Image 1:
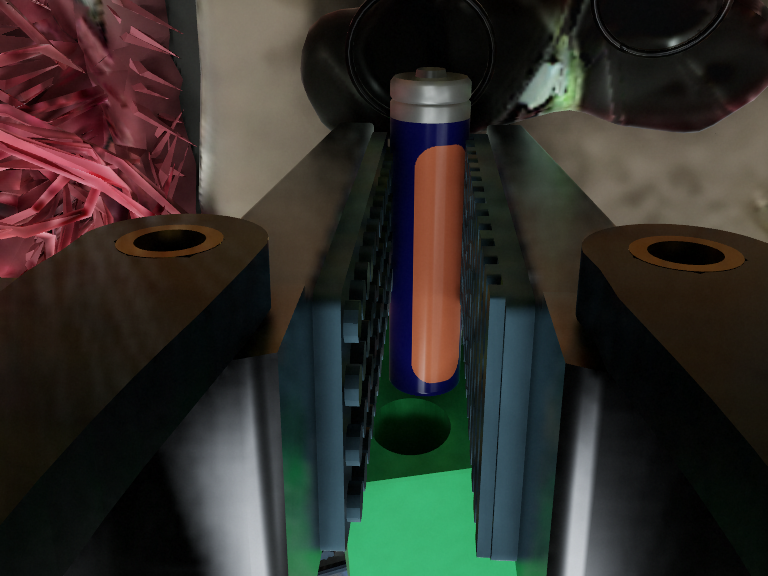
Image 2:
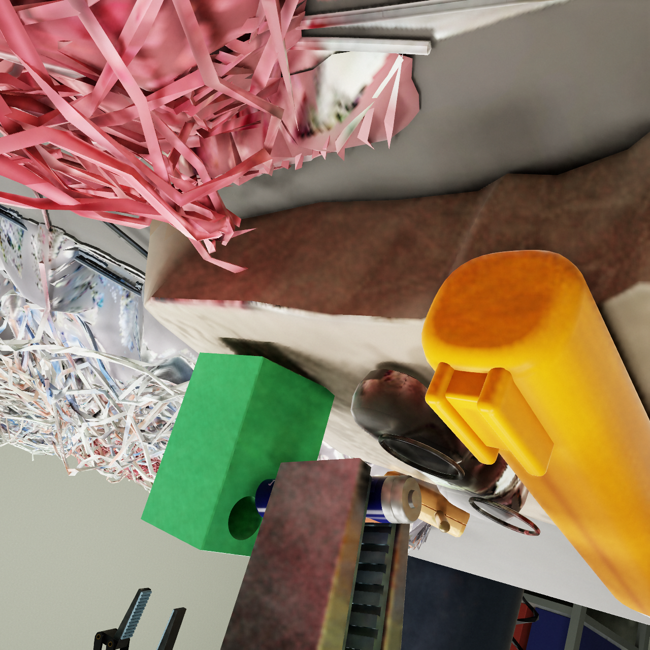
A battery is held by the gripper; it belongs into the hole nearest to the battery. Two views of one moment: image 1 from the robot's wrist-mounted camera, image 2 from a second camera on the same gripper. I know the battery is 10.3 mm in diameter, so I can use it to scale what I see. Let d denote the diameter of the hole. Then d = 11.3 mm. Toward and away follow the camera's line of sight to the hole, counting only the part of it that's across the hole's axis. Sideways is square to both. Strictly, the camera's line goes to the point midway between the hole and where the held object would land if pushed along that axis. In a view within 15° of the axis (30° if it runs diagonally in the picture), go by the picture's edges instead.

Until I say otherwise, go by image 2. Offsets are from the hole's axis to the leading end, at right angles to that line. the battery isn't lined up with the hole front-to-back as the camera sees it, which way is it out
back, away from the camera
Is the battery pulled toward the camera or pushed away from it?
pushed
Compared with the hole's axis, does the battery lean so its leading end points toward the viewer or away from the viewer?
Toward
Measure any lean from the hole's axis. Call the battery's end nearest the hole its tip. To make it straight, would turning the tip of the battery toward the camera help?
No
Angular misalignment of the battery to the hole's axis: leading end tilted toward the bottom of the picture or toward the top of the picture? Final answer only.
Down
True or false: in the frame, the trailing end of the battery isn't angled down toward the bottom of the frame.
True
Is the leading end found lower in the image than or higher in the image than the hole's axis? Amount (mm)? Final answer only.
6.4 mm higher
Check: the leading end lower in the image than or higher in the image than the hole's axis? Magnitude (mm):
6.4 mm higher
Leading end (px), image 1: [424, 381]
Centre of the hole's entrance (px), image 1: [410, 425]
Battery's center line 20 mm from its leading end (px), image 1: [427, 251]
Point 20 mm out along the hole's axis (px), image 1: [409, 312]
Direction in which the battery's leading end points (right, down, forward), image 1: [0.00, 0.93, 0.37]
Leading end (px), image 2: [266, 498]
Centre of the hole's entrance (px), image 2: [245, 518]
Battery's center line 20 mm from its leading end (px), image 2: [326, 498]
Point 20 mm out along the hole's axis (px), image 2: [297, 539]
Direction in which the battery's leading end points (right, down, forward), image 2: [-0.80, 0.18, 0.56]
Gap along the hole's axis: 2.5 mm
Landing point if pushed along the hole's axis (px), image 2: [260, 496]
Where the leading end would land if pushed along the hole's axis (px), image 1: [424, 394]
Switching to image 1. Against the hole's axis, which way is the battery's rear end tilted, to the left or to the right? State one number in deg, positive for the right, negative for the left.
1.4
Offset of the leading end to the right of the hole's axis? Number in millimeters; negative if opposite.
2.0
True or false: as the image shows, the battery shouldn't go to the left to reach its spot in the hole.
False
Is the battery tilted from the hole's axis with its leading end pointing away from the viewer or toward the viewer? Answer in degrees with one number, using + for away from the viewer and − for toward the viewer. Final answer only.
-13.6
